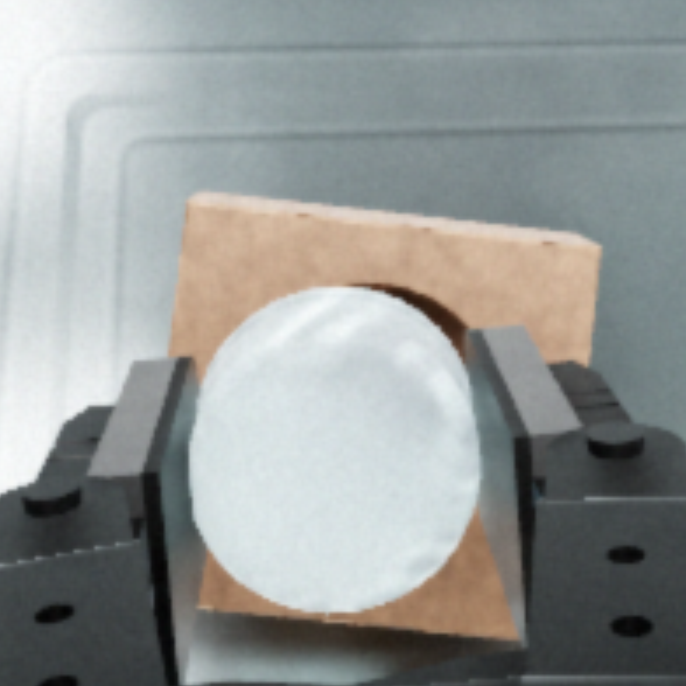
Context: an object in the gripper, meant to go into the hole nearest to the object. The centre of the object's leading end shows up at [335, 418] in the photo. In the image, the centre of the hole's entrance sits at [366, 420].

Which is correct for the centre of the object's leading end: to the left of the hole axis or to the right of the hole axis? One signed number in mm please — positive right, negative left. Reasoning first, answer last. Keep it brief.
Leading end at [335, 418], hole at [366, 420]
Gap along the axis ≈ 24.4 mm
Pushed straight in, it lands at [335, 377]
Its miss has a component of 31.1 px left
Scale that way ≈ 7.48 px/mm
Offset = 31.1 / 7.48 = 4.2 mm
Final answer: -4.2
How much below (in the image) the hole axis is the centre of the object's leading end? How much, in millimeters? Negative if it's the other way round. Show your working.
Leading end at [335, 418], hole at [366, 420]
Gap along the axis ≈ 24.4 mm
Pushed straight in, it lands at [335, 377]
Its miss has a component of 42.8 px toward the top of the picture
Scale that way ≈ 7.55 px/mm
Offset = 42.8 / 7.55 = 5.7 mm
Final answer: -5.7
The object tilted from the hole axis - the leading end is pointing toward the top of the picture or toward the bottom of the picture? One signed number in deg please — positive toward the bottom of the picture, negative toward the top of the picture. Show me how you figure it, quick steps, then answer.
Leading end at [335, 418]
10 mm back along its center line: [338, 452]
If it were straight, that would be at [335, 439]
The difference has a component of 13.0 px toward the bottom of the picture
At about 9.23 px/mm, that's 13.0 / 9.23 = 1.4 mm
Its rear end leans asin(1.4 / 10) = 8° that way, so its leading end points toward the top of the picture
Final answer: -8
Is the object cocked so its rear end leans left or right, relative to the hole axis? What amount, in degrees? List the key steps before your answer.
Leading end at [335, 418]
10 mm back along its center line: [338, 452]
If it were straight, that would be at [335, 439]
The difference has a component of 2.6 px right
At about 9.13 px/mm, that's 2.6 / 9.13 = 0.3 mm
Its rear end leans asin(0.3 / 10) = 2° that way, so its leading end points left
Final answer: right, 2 degrees
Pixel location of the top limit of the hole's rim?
[366, 281]
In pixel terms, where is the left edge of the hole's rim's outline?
[228, 421]
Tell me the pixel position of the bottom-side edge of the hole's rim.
[366, 560]
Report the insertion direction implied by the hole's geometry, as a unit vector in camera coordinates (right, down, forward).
[-0.04, 0.04, 1.00]
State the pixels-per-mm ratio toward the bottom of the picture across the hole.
7.6
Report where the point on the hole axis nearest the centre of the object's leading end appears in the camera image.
[371, 467]
